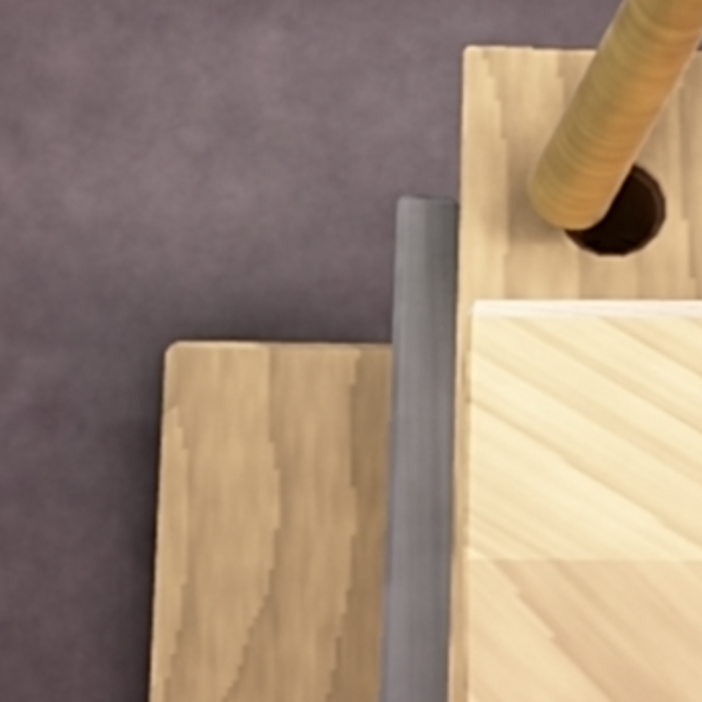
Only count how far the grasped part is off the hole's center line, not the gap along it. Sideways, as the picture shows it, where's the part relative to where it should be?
Too far left
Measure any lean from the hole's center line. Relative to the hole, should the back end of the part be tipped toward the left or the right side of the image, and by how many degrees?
Toward the left side, 18 degrees
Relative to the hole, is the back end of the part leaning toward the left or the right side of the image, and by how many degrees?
Toward the right side, 18 degrees
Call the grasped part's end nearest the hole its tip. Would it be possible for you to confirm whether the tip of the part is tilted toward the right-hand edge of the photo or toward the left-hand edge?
It is tilted toward the left-hand edge.
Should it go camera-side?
No.
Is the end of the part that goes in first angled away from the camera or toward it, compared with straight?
toward
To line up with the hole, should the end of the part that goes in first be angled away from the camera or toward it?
away
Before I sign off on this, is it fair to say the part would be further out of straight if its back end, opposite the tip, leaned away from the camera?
Yes
